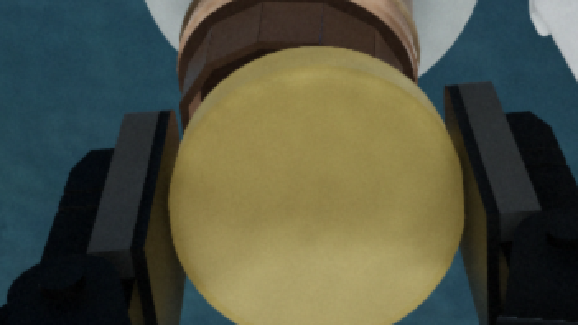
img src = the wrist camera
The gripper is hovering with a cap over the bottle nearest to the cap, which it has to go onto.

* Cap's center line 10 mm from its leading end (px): (318, 203)
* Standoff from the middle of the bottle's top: 10.5 mm
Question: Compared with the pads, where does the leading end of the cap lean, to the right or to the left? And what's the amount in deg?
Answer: Left, 1 deg
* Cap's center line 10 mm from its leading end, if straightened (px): (312, 229)
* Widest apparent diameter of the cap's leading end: 277 px
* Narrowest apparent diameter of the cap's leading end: 259 px
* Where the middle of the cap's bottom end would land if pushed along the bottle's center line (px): (320, 129)
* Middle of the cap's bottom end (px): (316, 178)
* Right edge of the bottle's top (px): (404, 138)
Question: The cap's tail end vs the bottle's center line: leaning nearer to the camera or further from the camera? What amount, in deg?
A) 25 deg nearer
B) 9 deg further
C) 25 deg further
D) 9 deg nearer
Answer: A
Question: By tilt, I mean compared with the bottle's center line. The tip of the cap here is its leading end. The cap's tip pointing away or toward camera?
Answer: away
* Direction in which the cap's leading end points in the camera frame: [-0.09, -0.27, 0.96]
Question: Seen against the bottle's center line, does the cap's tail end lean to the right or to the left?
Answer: Right
